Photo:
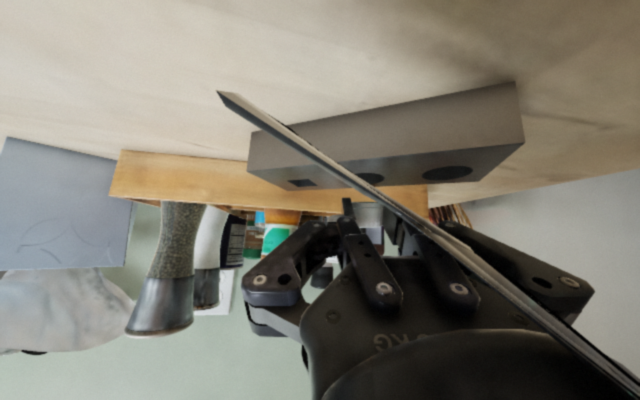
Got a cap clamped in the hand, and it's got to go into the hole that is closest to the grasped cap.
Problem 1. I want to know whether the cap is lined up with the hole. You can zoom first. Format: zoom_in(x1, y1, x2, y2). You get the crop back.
zoom_in(340, 160, 440, 260)
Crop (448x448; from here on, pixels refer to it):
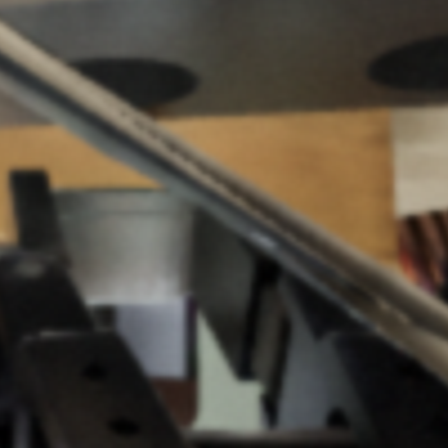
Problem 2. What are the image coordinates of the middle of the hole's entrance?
(111, 86)
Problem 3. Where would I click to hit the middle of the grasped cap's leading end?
(112, 189)
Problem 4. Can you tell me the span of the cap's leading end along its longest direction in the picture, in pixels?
166
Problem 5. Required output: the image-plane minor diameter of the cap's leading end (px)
6
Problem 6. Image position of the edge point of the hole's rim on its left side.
(27, 87)
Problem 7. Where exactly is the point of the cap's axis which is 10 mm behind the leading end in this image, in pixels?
(111, 243)
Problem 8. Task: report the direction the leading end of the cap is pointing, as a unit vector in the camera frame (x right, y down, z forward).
[0.01, -1.00, -0.03]
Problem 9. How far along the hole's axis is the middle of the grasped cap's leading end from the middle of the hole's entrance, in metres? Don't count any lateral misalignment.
0.0186 m
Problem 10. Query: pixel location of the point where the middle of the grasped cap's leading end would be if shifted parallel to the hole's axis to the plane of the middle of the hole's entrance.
(113, 94)
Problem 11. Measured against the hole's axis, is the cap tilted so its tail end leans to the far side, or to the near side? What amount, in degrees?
13° to the far side
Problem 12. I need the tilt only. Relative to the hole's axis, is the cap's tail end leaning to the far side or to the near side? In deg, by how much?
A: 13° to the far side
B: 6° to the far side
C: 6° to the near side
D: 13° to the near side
A
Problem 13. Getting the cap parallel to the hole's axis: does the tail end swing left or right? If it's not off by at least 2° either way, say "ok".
ok
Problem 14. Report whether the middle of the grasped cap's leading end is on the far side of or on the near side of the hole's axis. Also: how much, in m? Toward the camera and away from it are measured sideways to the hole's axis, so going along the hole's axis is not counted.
Unclear from this view: probably between 0.0040 m to the near side and 0.0070 m to the far side. I'd look again from closer, or from another side.
